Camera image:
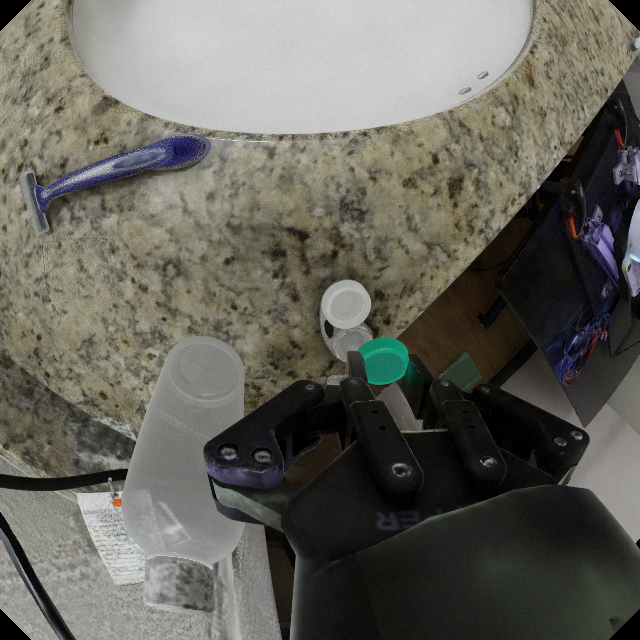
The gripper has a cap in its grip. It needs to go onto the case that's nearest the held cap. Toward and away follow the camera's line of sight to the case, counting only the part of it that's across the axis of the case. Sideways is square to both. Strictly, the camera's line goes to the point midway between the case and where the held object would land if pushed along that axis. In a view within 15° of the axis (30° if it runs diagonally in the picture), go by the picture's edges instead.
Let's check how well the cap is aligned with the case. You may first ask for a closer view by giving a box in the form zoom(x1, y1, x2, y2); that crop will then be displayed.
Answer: zoom(320, 250, 470, 400)
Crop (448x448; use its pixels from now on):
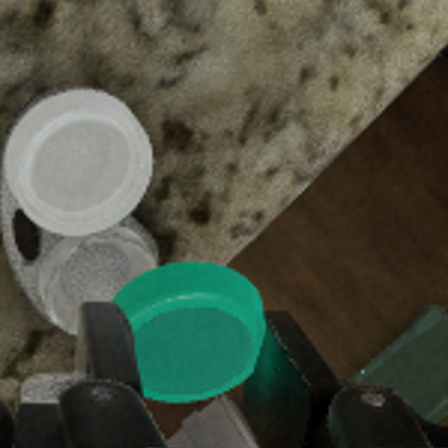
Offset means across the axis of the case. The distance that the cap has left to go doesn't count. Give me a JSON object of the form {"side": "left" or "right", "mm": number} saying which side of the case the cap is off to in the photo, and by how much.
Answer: {"side": "right", "mm": 11.0}
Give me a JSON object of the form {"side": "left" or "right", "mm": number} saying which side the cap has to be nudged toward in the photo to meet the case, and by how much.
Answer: {"side": "left", "mm": 11.0}
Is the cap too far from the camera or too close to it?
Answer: Too close to the camera, by 9.6 mm.
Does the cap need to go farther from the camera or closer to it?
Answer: Farther from the camera, by 9.6 mm.
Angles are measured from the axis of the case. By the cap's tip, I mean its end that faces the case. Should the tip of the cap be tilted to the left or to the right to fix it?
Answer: The tip should be tilted to the left.
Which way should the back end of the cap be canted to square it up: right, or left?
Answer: It should be canted right.
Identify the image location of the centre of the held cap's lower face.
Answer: (183, 320)
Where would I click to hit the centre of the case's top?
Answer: (102, 287)
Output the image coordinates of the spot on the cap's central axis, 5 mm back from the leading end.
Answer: (186, 339)
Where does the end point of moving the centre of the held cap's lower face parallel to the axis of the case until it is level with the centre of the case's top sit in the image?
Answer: (126, 233)
